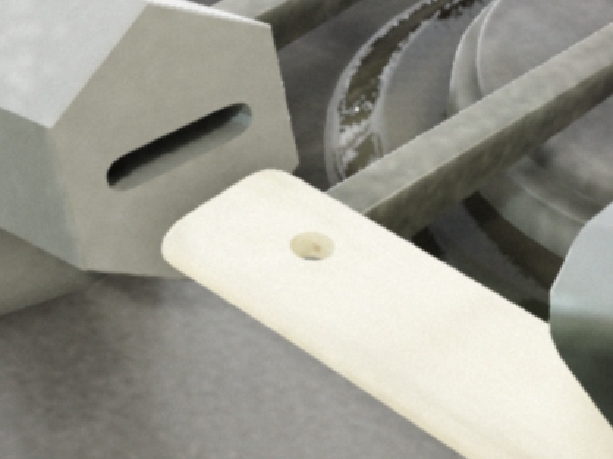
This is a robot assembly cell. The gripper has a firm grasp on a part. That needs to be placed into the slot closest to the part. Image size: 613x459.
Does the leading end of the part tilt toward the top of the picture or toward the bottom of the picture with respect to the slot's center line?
Up

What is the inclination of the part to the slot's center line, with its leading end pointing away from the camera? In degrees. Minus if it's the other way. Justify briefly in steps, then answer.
If it were straight, the part would be seen about 38° from end-on
It's seen about 58° from end-on
Its rear end leans 58 - 38 = 20° further from the camera, so its leading end points nearer to the camera
Answer: -20
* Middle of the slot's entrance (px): [181, 146]
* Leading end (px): [215, 208]
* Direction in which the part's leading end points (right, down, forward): [-0.73, -0.40, 0.55]
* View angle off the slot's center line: 37°
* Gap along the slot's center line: 13.5 mm
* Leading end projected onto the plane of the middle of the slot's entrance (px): [164, 187]
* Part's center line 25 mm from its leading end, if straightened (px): [319, 253]
